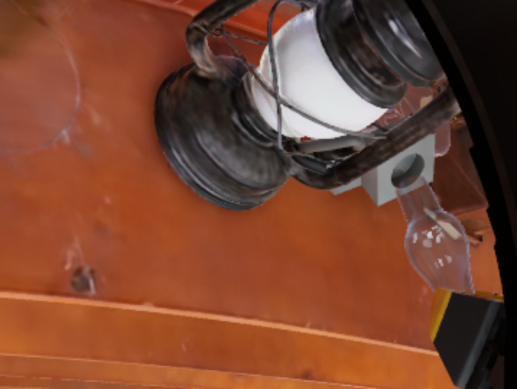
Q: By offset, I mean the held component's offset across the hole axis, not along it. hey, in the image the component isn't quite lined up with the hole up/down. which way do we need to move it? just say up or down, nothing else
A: up
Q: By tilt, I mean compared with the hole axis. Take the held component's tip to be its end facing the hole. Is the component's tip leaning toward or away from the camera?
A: It's leaning toward the camera.
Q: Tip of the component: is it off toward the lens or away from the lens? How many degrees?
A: Toward the lens, 6°
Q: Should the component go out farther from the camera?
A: No
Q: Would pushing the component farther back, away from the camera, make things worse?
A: Yes
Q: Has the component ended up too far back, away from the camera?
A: Yes
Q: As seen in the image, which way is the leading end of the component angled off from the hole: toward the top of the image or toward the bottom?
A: top
